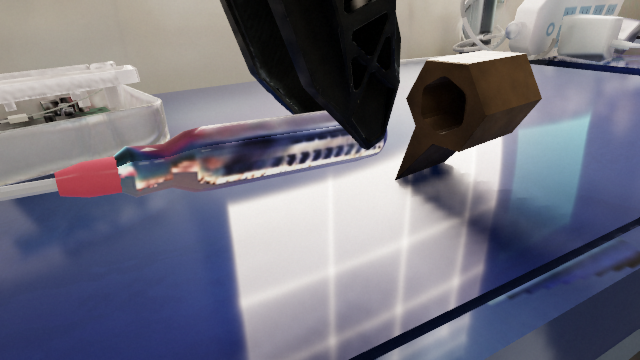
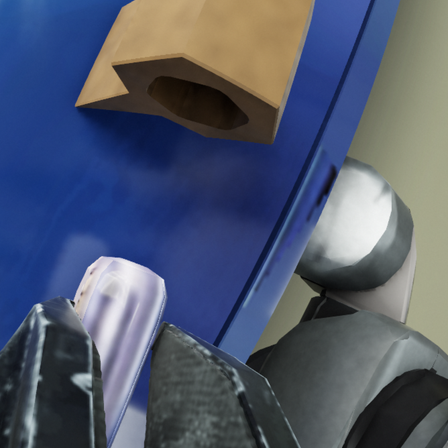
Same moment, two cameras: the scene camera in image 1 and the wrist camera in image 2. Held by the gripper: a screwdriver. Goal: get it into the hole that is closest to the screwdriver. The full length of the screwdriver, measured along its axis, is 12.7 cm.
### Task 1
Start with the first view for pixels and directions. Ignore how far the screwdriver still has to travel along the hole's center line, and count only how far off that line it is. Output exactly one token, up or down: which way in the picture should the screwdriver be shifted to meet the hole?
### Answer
up
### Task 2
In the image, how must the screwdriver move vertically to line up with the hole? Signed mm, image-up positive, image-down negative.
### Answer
+2.6 mm
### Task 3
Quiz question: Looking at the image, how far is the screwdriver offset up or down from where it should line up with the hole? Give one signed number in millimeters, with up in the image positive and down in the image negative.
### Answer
-2.6 mm
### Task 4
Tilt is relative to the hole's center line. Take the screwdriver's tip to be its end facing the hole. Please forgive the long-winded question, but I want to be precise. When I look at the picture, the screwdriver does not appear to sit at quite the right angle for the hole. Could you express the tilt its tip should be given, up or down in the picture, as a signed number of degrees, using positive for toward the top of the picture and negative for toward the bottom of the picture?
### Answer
+4°
